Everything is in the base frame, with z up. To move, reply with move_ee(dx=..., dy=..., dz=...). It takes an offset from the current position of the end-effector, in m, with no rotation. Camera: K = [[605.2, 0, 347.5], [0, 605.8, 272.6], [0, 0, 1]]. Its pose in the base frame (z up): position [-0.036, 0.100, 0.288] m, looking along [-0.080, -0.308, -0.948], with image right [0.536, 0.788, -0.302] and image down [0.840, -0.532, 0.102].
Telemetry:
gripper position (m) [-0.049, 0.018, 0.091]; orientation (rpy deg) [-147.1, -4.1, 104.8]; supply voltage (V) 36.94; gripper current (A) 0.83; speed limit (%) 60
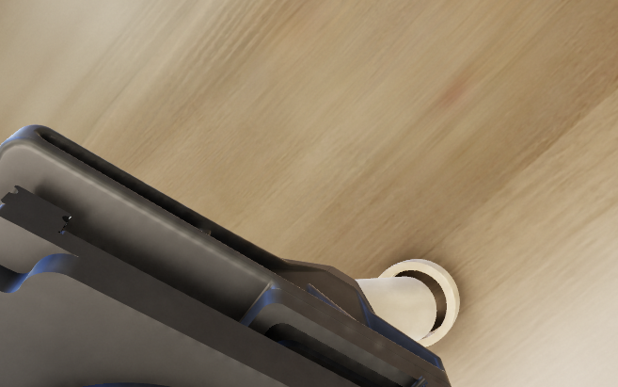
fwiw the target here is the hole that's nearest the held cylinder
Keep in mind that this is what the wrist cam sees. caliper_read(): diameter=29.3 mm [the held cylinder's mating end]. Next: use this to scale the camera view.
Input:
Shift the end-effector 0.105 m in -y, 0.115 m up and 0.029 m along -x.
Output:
move_ee(dx=-0.029, dy=-0.105, dz=0.115)
